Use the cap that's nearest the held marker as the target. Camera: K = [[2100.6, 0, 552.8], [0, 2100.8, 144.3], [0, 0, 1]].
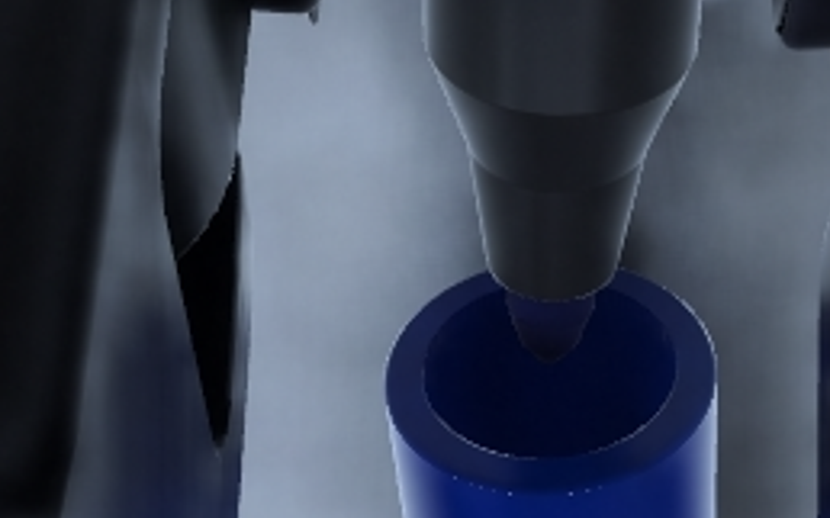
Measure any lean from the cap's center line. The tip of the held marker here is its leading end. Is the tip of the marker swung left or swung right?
It's swung left.
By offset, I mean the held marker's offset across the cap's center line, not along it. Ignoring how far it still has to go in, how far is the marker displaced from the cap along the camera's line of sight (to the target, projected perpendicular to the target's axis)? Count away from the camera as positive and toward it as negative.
+0.6 mm
